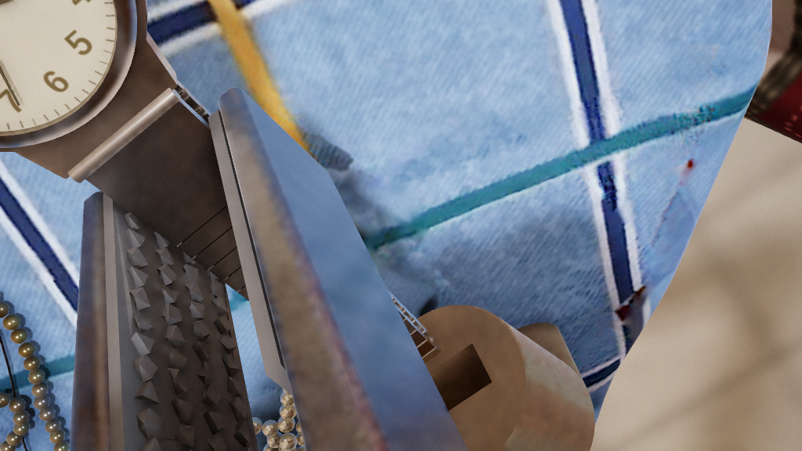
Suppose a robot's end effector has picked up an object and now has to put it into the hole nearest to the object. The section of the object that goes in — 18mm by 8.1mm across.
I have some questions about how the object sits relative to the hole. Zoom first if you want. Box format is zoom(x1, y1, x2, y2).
zoom(270, 211, 510, 451)
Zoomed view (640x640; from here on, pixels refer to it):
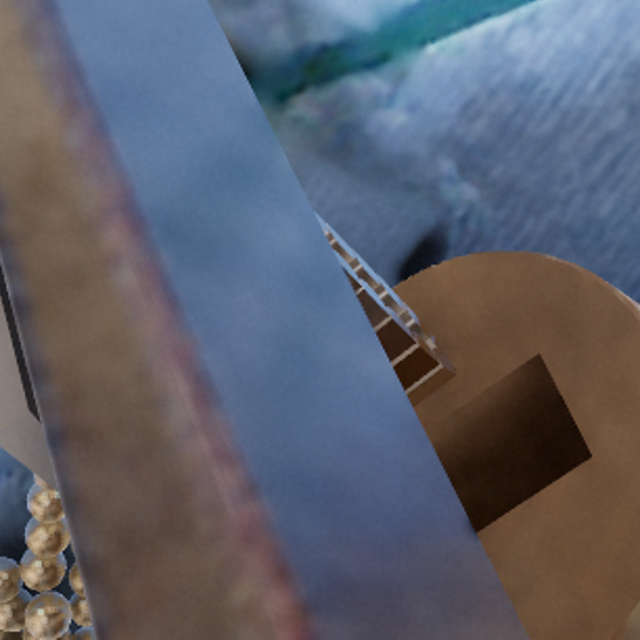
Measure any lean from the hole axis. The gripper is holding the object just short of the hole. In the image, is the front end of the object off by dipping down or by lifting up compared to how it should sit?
down
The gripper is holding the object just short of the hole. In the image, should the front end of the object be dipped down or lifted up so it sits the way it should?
up
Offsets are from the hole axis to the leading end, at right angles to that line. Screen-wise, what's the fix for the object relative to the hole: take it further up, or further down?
Take it further up on the screen.
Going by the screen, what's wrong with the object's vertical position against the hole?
It's low
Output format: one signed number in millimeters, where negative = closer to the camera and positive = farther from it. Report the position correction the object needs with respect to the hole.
2.1
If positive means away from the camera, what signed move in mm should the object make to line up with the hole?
+2.1 mm
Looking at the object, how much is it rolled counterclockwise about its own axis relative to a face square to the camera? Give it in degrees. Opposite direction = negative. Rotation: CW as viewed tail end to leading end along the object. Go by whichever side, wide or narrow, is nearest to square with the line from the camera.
-17
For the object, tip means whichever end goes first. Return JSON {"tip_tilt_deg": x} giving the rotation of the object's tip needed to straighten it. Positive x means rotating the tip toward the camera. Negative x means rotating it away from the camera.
{"tip_tilt_deg": -9}
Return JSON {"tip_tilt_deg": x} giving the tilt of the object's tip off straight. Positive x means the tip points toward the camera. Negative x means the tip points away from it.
{"tip_tilt_deg": 9}
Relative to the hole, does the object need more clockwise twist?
Yes.
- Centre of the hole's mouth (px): (472, 465)
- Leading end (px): (366, 429)
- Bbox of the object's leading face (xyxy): [272, 345, 463, 514]
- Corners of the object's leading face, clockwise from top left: (272, 475), (443, 345), (463, 382), (287, 514)
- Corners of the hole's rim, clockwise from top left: (361, 474), (539, 352), (592, 456), (405, 580)
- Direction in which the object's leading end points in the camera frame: [0.54, 0.61, 0.58]
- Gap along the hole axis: 21.2 mm
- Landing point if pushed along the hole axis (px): (488, 482)
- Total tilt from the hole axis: 16°
